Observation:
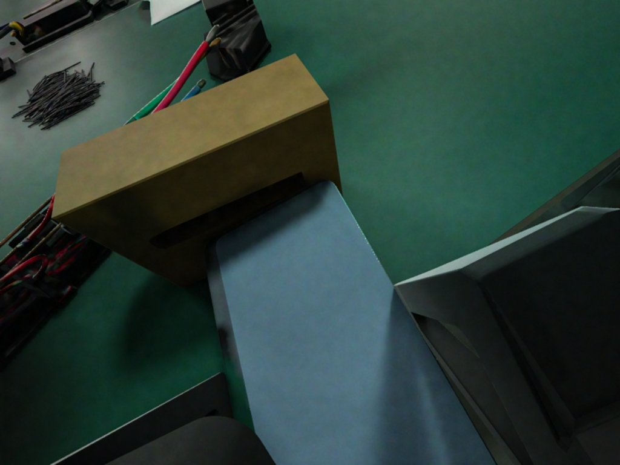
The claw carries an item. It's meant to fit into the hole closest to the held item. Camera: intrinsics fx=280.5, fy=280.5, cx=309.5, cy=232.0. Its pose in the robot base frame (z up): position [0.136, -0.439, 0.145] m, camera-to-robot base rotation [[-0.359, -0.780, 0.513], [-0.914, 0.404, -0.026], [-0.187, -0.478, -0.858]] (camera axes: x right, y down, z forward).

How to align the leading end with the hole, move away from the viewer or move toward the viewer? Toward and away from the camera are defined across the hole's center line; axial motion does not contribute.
toward
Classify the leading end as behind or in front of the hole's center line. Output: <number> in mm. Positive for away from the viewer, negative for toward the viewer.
8
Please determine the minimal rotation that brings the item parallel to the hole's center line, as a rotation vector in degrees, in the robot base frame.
[0, -1, 0]
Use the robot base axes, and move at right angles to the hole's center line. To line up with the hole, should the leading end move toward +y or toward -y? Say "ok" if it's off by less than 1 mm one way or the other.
+y
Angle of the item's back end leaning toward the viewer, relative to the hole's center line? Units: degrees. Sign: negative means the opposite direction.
1
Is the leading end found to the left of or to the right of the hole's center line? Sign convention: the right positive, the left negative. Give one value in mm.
17
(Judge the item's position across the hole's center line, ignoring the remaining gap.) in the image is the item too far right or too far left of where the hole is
too far right
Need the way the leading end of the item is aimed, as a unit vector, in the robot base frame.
[1.00, -0.01, -0.02]
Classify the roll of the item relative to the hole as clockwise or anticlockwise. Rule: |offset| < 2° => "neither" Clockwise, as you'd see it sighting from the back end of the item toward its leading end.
anticlockwise
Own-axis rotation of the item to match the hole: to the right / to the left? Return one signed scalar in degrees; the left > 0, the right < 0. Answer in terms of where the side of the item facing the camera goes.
-8
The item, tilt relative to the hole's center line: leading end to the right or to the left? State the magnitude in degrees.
0°
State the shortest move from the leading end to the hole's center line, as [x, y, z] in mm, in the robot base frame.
[0.0, 15.2, 10.7]
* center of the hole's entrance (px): (229, 212)
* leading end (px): (265, 212)
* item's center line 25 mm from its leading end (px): (279, 250)
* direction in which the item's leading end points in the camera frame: [-0.35, -0.77, 0.53]
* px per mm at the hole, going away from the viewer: 1.3
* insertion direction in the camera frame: [-0.36, -0.78, 0.51]
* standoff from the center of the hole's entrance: 0 mm
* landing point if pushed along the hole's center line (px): (264, 211)
